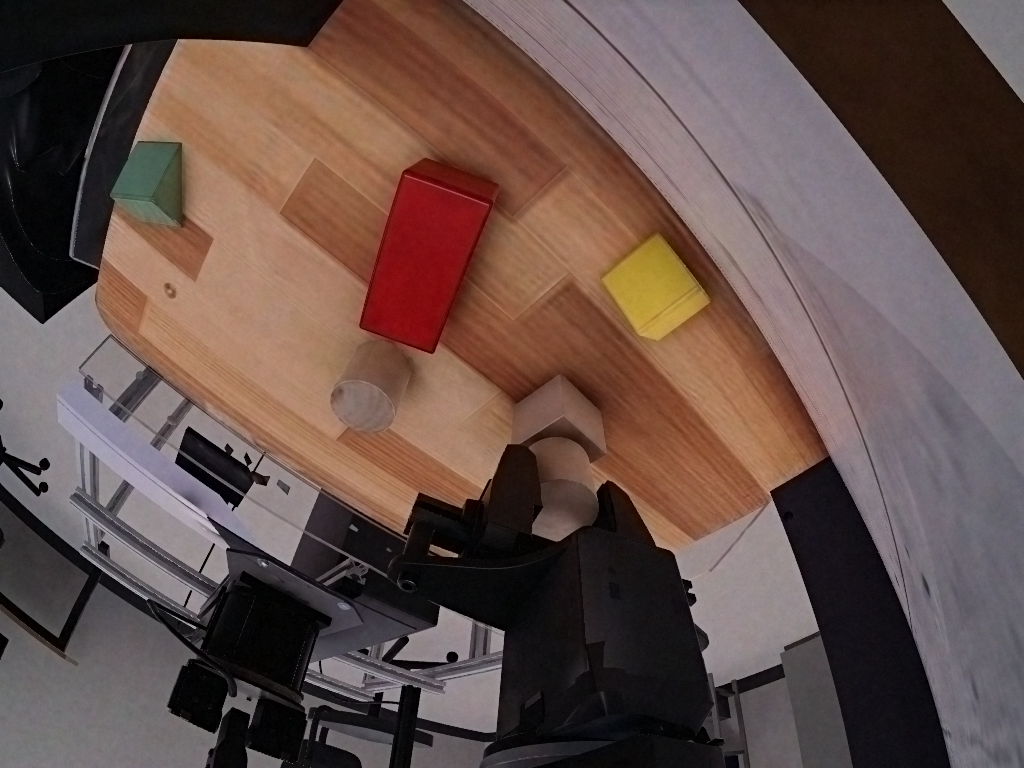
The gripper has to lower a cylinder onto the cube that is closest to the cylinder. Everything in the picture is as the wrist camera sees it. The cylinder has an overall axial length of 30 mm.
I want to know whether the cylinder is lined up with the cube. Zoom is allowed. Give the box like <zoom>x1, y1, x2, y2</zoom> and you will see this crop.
<zoom>430, 380, 650, 600</zoom>
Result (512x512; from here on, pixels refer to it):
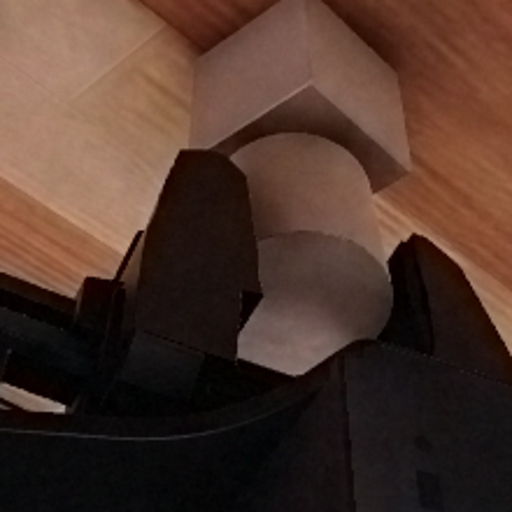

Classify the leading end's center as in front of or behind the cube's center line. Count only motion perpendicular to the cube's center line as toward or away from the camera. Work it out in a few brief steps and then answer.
Leading end at [290, 202], cube at [300, 168]
Gap along the axis ≈ 6.5 mm
Pushed straight on, it lands at [289, 176]
Its miss has a component of 6.6 px away from the viewer
Scale that way ≈ 3.81 px/mm
Offset = 6.6 / 3.81 = 1.7 mm
Answer: behind

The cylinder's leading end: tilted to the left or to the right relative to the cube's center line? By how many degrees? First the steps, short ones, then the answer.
Leading end at [290, 202]
20 mm back along its center line: [296, 269]
If it were straight, that would be at [292, 291]
The difference has a component of 4.8 px to the right
At about 6.13 px/mm, that's 4.8 / 6.13 = 0.8 mm
Its tail end leans asin(0.8 / 20) = 2° that way, so its leading end points to the left
Answer: left, 2°

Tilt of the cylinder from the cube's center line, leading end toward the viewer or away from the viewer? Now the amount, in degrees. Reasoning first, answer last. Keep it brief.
Leading end at [290, 202]
20 mm back along its center line: [296, 269]
If it were straight, that would be at [292, 291]
The difference has a component of 18.5 px toward the viewer
At about 3.74 px/mm, that's 18.5 / 3.74 = 4.9 mm
Its tail end leans asin(4.9 / 20) = 14° that way, so its leading end points away from the viewer
Answer: away, 14°

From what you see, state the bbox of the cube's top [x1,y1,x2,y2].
[184, 81, 414, 243]

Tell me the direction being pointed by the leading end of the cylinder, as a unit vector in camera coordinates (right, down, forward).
[0.03, -0.39, 0.92]
